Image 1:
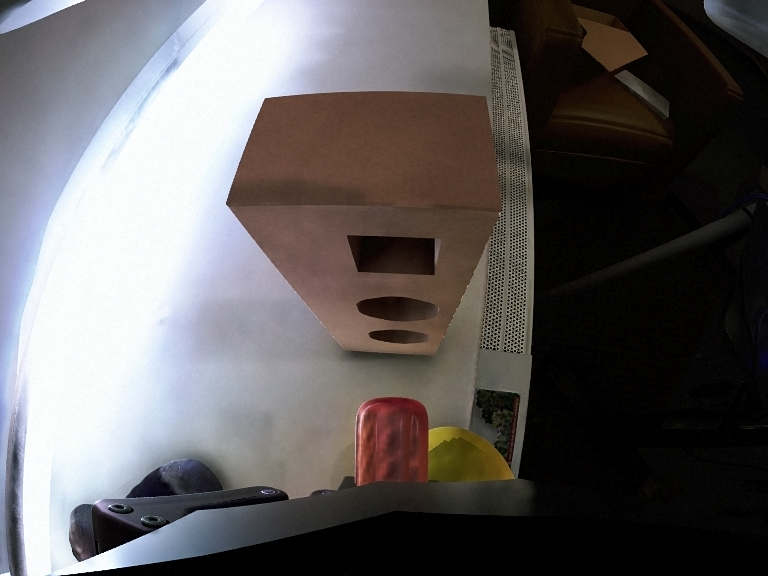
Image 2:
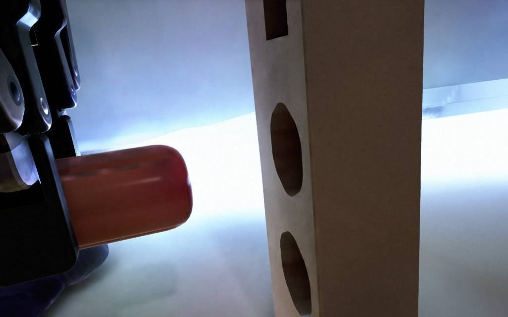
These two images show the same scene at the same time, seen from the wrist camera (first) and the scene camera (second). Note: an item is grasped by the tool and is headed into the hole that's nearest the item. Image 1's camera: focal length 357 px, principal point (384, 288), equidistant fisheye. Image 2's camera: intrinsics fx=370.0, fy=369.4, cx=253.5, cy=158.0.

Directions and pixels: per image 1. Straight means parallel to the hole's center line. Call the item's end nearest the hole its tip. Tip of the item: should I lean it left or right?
Right.
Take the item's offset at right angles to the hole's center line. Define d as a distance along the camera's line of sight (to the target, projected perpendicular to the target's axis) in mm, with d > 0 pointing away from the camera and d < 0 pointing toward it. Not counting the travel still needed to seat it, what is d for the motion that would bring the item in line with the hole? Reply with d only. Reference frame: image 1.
-6.1
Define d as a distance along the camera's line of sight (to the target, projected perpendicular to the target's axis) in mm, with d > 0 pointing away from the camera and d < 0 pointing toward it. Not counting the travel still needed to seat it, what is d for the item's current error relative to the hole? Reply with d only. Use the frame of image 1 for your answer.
6.1
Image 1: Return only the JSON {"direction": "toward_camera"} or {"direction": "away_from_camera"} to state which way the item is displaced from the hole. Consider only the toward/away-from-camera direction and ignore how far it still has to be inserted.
{"direction": "away_from_camera"}
